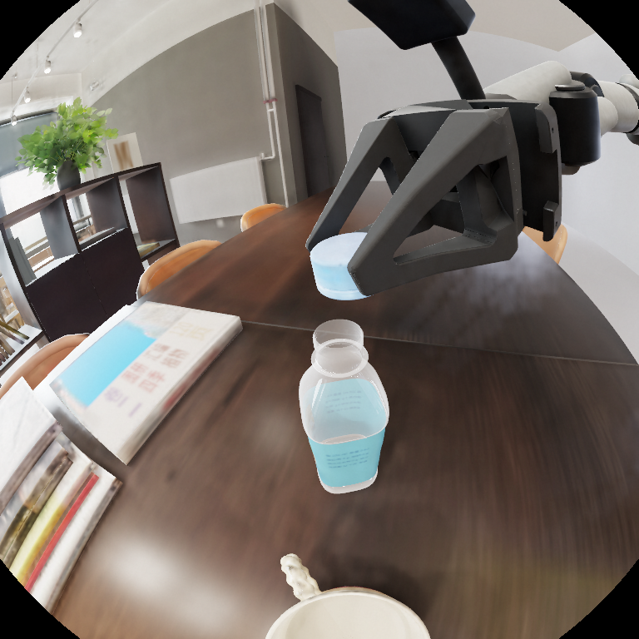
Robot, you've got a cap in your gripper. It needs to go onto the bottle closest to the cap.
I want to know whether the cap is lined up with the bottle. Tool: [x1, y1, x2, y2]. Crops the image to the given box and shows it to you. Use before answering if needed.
[250, 200, 470, 420]
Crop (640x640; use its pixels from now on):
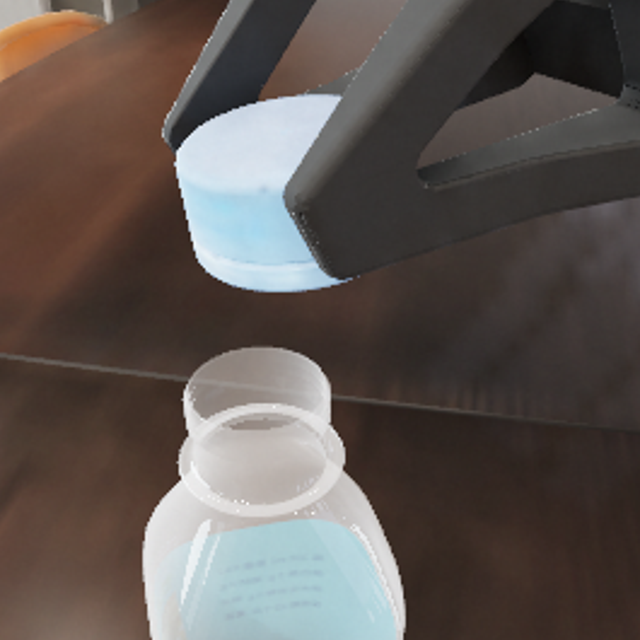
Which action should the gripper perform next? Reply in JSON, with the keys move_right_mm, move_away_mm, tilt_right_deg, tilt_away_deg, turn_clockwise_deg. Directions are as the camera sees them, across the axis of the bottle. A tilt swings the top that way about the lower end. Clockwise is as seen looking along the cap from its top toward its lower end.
{"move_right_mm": -8.6, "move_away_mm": 13.1, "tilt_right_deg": 6, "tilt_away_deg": 3, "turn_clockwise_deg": 0}
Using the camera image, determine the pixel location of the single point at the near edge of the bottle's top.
(256, 436)
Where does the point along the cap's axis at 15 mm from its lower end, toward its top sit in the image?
(285, 136)
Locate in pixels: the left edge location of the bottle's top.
(182, 392)
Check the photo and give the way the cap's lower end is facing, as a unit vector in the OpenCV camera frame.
[0.20, 0.78, 0.59]
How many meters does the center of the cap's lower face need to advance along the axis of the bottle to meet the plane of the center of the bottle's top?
0.0369 m
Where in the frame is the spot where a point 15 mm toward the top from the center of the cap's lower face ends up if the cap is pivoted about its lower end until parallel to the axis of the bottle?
(296, 133)
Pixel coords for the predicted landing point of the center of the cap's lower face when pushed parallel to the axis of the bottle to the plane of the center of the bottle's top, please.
(308, 432)
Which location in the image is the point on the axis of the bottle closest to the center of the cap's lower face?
(241, 200)
